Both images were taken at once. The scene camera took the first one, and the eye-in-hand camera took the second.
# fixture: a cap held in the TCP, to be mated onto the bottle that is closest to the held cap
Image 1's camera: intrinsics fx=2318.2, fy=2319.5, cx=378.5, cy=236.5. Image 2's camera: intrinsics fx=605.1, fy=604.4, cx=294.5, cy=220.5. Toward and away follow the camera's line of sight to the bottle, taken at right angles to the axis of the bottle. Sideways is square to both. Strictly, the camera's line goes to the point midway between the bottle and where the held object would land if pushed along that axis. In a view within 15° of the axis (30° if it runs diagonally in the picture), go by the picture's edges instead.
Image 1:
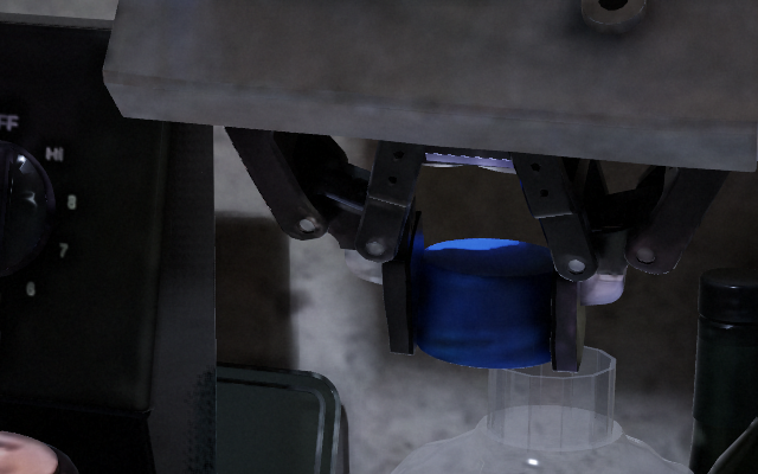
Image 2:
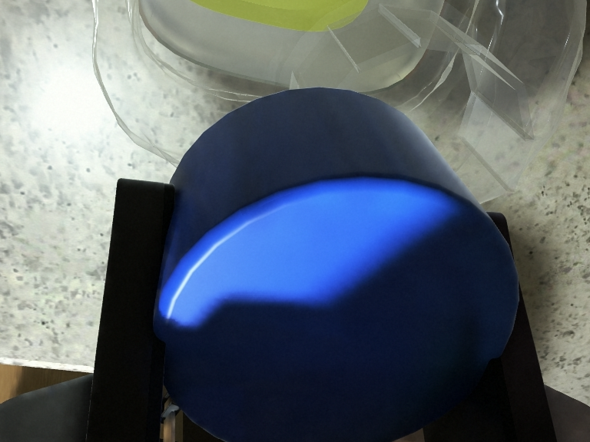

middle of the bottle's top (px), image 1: (552, 359)
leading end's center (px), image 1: (490, 347)
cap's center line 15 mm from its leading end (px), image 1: (492, 295)
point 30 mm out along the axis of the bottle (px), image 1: (556, 257)
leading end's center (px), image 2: (306, 220)
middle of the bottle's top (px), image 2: (419, 157)
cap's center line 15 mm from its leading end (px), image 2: (326, 282)
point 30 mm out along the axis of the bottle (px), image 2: (502, 273)
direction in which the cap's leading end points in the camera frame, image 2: [-0.15, -0.53, 0.83]
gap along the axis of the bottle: 5.3 mm
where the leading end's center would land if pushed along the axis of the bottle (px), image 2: (301, 202)
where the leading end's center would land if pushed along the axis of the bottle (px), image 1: (489, 365)
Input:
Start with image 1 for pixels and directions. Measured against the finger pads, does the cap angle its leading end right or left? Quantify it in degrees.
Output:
0°
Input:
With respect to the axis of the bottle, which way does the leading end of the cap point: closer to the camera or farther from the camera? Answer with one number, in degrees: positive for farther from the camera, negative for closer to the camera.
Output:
+1
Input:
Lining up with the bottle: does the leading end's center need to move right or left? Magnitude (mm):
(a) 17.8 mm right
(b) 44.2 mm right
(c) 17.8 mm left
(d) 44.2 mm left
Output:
a
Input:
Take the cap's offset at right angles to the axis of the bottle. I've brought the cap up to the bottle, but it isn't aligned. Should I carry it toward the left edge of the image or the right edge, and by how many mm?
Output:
The right edge, 17.8 mm
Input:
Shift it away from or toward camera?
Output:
Away
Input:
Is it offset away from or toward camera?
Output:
Toward
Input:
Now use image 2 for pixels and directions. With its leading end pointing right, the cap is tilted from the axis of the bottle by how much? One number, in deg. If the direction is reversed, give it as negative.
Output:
0
